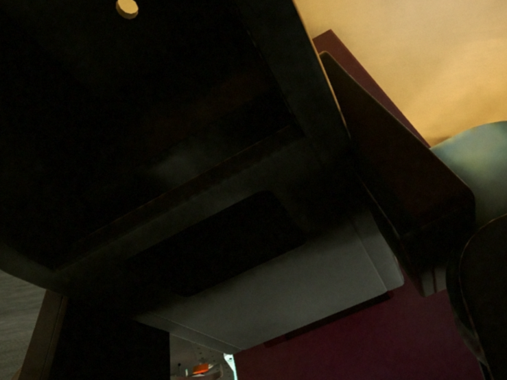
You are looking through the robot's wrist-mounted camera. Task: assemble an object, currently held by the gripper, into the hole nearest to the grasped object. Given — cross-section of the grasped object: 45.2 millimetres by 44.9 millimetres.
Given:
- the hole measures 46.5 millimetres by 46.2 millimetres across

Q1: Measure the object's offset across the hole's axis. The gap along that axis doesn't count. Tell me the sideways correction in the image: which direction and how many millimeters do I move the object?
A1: Left, 3.6 mm

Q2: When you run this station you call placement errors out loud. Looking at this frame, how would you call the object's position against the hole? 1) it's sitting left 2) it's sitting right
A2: 2

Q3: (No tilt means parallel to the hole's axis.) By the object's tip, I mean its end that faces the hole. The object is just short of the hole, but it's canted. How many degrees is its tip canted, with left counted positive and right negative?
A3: -5°

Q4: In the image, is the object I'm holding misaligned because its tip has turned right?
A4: Yes

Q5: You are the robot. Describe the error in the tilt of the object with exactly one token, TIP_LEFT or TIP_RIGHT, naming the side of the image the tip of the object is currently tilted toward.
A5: TIP_RIGHT

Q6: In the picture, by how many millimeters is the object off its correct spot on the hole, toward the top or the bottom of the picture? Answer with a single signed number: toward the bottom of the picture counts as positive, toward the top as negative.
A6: +4.6 mm

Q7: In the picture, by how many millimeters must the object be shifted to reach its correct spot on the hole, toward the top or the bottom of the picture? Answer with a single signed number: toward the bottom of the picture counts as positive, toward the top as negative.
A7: -4.6 mm

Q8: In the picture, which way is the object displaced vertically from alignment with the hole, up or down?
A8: Down

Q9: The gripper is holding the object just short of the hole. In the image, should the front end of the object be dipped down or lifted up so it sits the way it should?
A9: up
